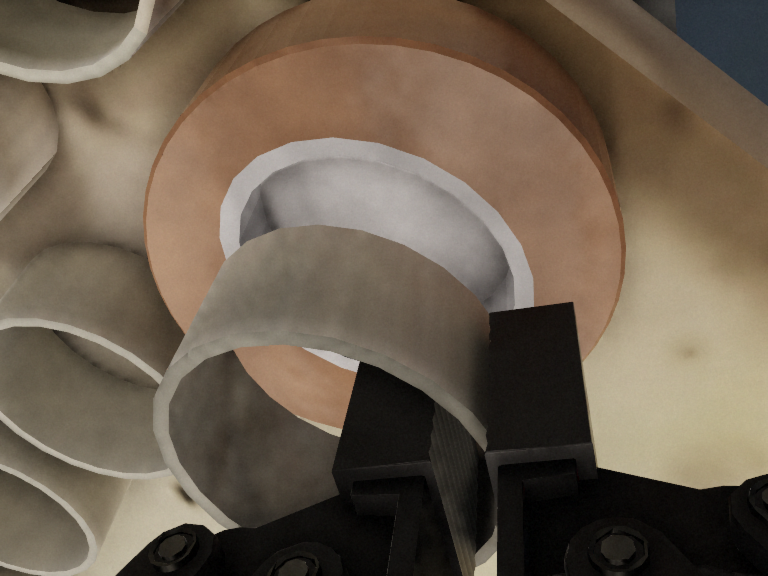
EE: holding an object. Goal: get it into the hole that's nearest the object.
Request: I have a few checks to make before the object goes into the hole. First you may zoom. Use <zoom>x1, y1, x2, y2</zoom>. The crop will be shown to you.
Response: <zoom>210, 50, 670, 510</zoom>
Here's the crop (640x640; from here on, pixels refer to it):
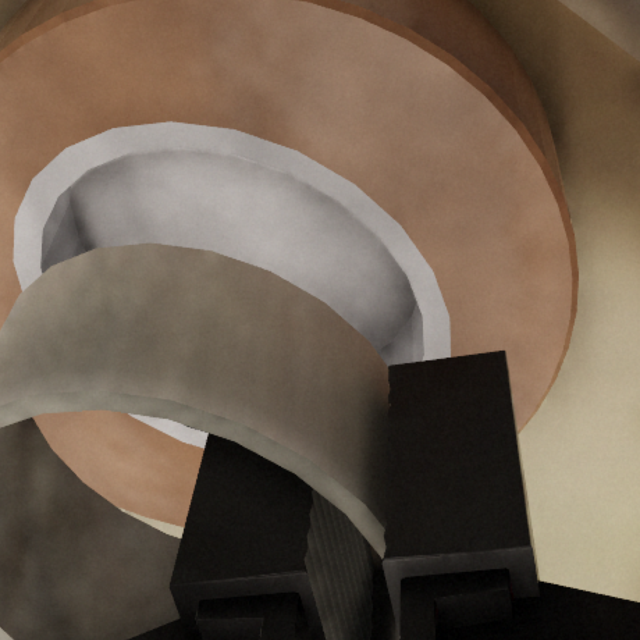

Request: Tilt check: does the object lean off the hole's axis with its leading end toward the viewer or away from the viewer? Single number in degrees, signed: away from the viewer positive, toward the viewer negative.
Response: +5

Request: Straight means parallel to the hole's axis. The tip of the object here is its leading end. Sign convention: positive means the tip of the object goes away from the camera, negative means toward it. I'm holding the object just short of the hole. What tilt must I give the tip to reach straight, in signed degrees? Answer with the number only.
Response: -5

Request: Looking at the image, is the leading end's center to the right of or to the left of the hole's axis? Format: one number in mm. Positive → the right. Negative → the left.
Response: -0.1

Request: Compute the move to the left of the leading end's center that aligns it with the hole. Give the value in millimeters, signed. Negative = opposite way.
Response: -0.1

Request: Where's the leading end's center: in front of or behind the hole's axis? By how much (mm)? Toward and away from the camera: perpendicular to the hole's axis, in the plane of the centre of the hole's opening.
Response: behind, 0.1 mm

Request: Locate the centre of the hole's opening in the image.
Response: [233, 311]

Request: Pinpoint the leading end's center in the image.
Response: [211, 418]

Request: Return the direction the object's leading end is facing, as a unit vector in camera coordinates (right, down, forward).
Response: [0.11, -0.54, 0.84]

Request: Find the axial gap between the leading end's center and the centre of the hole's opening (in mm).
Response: 13.8 mm

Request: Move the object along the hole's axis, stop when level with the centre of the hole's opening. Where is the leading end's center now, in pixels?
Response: [232, 312]

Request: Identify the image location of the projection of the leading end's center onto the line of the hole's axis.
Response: [212, 417]
